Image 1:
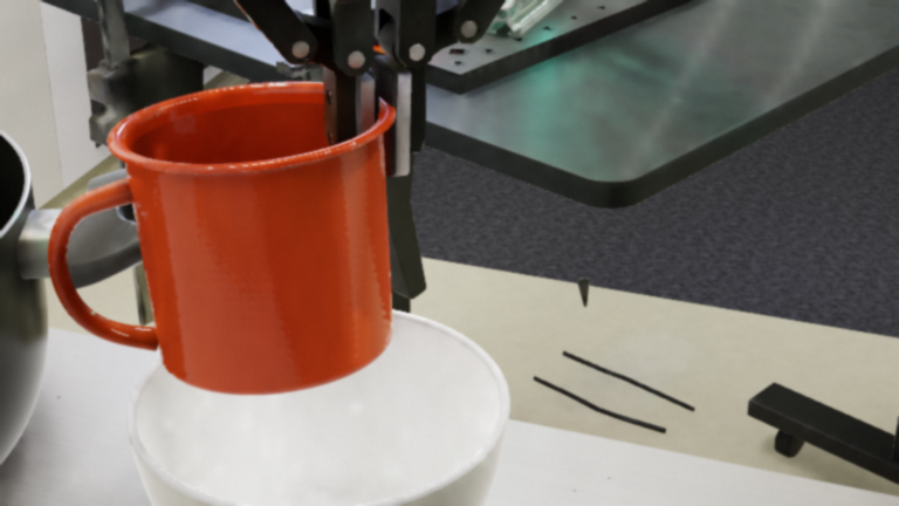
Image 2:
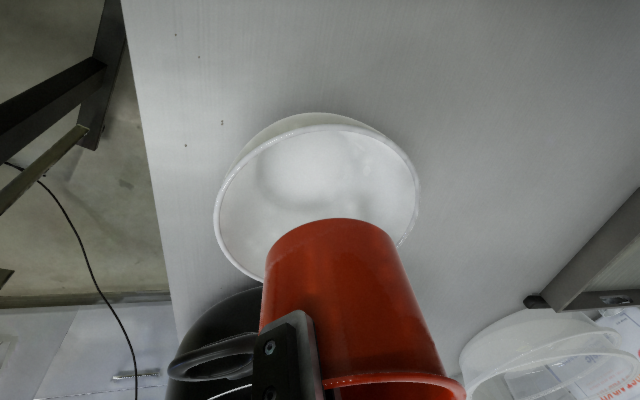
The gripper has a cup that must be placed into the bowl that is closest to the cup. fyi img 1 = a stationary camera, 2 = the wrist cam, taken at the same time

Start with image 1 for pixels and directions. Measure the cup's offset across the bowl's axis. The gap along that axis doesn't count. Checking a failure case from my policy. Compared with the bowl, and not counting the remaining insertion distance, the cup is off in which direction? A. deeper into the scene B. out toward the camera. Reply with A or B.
A
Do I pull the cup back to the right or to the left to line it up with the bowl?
right
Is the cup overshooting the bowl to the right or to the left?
left
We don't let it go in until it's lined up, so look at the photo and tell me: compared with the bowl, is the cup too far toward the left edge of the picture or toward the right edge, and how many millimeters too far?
Toward the left edge, 13 mm
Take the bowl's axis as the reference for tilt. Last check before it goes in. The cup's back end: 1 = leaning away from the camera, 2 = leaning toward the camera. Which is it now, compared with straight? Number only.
1
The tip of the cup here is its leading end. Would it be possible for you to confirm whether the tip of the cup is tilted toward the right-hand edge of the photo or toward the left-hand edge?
It is tilted toward the right-hand edge.
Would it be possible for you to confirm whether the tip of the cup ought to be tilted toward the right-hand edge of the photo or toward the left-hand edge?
It ought to be tilted toward the left-hand edge.
